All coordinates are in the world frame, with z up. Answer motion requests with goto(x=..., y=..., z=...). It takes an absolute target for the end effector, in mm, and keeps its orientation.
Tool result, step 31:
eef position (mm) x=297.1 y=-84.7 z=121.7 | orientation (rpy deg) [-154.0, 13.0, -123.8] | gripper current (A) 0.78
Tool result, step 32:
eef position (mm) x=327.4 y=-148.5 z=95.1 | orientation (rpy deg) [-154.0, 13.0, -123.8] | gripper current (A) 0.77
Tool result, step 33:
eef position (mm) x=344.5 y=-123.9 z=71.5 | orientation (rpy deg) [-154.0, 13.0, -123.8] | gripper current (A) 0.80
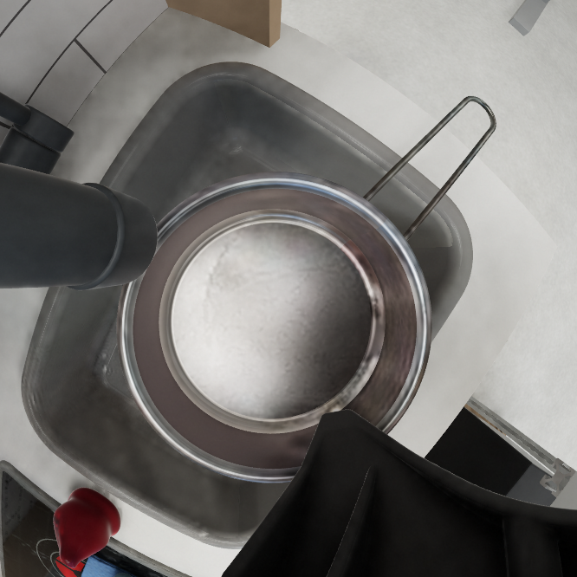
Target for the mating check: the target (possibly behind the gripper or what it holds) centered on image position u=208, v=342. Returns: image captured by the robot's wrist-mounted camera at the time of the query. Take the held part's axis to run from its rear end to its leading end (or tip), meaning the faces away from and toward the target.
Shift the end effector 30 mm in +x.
goto(x=374.5, y=-123.9, z=71.5)
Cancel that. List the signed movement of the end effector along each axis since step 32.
x=17.1 y=24.6 z=-23.6
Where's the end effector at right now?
x=344.5 y=-123.9 z=71.5
